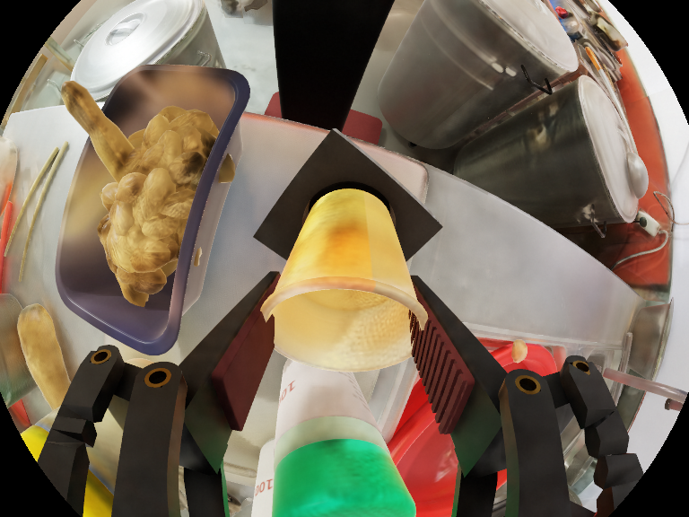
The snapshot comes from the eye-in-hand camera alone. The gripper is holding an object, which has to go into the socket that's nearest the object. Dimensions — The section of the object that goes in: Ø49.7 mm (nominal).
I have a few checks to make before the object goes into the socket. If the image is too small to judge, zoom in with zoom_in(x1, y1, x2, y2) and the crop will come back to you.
zoom_in(200, 70, 520, 390)
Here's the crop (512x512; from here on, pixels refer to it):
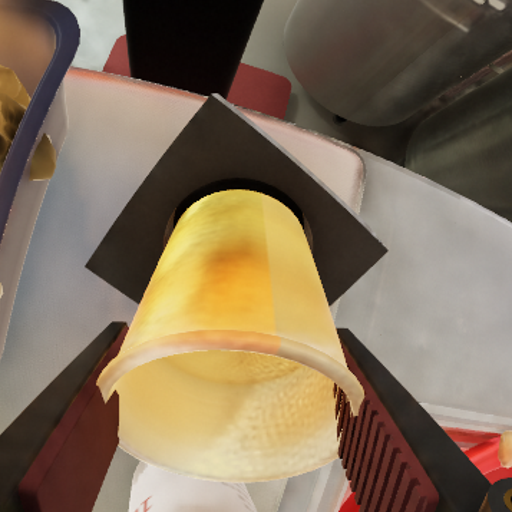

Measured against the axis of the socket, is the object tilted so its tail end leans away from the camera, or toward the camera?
Away

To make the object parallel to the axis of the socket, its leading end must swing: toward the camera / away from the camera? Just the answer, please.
Away

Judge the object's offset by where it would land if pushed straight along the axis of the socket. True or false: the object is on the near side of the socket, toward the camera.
True

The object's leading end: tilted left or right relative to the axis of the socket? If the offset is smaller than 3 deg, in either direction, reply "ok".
ok

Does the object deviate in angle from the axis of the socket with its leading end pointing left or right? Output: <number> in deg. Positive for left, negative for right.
-1
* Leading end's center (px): (239, 246)
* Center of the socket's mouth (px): (238, 252)
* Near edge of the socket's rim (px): (239, 177)
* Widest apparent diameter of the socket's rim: 150 px
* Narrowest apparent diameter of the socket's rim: 137 px
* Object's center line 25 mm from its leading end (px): (236, 294)
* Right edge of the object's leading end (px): (304, 249)
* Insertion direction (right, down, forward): [0.03, -0.50, 0.86]
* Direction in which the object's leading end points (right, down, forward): [0.05, -0.67, 0.74]
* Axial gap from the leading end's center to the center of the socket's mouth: 7 mm
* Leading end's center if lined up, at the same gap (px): (237, 260)
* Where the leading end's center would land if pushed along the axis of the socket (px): (239, 239)
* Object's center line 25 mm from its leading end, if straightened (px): (238, 279)
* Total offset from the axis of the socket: 5 mm
